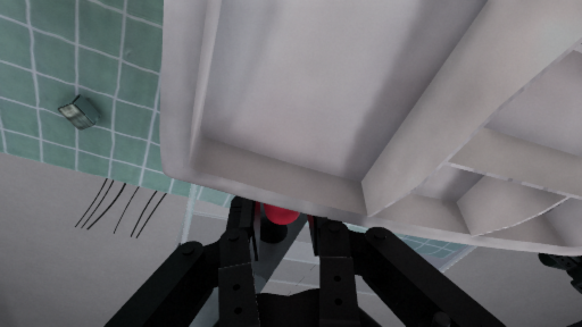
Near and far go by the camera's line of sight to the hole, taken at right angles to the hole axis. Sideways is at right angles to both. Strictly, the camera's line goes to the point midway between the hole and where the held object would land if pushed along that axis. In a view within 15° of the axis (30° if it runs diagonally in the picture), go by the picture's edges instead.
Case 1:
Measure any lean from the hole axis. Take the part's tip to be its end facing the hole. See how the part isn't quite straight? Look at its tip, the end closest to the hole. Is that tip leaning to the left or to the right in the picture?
Right

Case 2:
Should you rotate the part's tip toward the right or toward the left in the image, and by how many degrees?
Toward the left, 18°

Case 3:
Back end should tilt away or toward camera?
away

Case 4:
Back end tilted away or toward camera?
toward

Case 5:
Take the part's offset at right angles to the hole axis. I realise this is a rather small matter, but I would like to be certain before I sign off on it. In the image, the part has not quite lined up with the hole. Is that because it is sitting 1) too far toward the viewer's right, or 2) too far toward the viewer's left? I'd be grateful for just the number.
1
